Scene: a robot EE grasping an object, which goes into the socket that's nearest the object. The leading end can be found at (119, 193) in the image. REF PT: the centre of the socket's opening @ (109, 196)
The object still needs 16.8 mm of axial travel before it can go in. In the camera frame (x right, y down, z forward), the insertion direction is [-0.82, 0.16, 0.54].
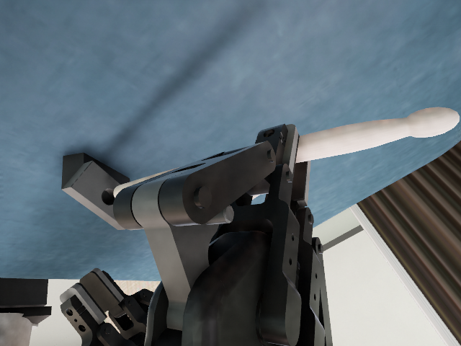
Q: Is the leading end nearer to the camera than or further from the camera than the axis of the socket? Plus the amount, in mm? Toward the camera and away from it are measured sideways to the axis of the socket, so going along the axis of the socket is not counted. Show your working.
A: Leading end at (119, 193), socket at (109, 196)
Gap along the axis ≈ 16.8 mm
Pushed straight in, it lands at (109, 195)
Its miss has a component of 0.4 px nearer to the camera
Scale that way ≈ 0.99 px/mm
Offset = 0.4 / 0.99 = 0.4 mm
Final answer: 0.4 mm nearer
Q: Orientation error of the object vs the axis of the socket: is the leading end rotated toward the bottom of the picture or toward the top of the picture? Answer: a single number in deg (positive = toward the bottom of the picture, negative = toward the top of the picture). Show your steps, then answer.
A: Leading end at (119, 193)
50 mm back along its center line: (156, 184)
If it were straight, that would be at (155, 186)
The difference has a component of 1.5 px toward the top of the picture
At about 1.23 px/mm, that's 1.5 / 1.23 = 1.2 mm
Its back end leans asin(1.2 / 50) = 1° that way, so its leading end points toward the bottom of the picture
Final answer: 1
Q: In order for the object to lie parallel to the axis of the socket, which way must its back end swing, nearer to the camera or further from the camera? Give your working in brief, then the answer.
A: If it were straight, the object would be seen about 34° from end-on
It's seen about 35° from end-on
Its back end leans 35 - 34 = 1° further from the camera, so its leading end points nearer to the camera
Final answer: Nearer
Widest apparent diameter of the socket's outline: 17 px
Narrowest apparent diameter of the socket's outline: 16 px
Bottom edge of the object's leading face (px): (121, 201)
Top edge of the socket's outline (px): (108, 188)
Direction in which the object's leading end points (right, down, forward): [-0.83, 0.19, 0.52]
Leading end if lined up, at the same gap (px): (120, 194)
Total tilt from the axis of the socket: 2°
